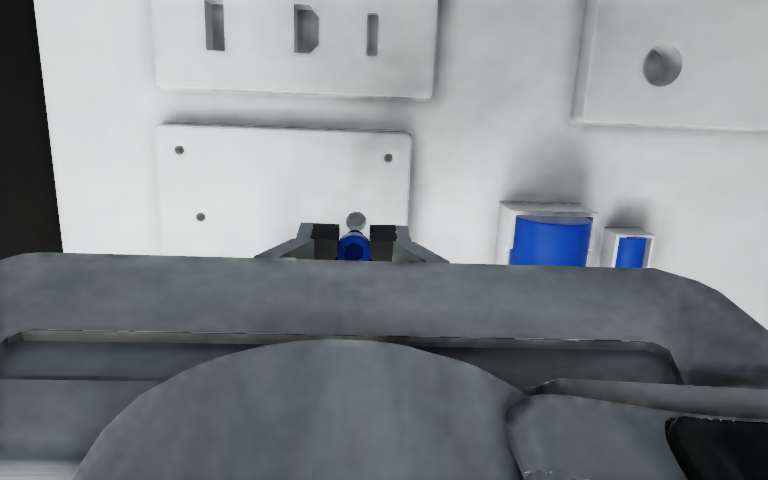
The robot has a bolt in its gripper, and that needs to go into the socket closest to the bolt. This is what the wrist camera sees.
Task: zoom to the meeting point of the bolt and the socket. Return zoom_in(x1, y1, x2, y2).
zoom_in(300, 160, 400, 260)
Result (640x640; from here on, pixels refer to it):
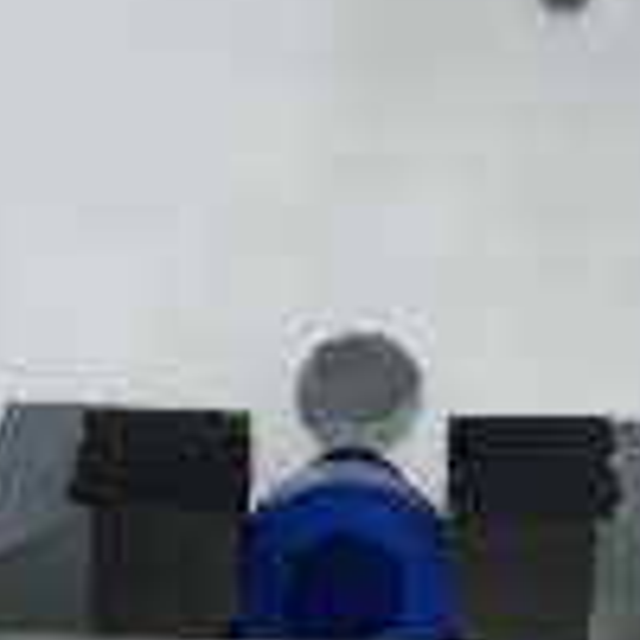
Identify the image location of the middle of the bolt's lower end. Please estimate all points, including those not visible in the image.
x=351, y=507
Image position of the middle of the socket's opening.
x=360, y=394
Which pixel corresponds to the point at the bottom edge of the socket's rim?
x=360, y=455
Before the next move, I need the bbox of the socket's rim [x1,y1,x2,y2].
[297, 332, 422, 455]
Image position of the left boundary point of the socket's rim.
x=296, y=394
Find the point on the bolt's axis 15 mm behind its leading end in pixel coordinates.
x=347, y=549
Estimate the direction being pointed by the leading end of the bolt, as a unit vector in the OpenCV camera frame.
[-0.04, -0.17, 0.98]
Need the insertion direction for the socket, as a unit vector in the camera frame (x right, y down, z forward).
[-0.04, -0.24, 0.97]
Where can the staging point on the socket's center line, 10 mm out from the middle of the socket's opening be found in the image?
x=358, y=425
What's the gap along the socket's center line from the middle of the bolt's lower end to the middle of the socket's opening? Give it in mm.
Can't tell exactly when looking along the axis: probably 4 to 28 mm. A side view would settle it.
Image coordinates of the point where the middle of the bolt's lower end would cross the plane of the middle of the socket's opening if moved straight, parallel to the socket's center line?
x=353, y=448
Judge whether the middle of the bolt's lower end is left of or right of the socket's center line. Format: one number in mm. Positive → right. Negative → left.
-0.5
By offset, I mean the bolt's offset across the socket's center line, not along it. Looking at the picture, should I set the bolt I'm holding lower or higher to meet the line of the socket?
higher
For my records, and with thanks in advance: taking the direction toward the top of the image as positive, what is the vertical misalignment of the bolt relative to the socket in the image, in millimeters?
-4.0 mm
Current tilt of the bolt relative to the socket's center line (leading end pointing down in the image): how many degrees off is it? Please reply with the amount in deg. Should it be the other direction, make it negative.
4
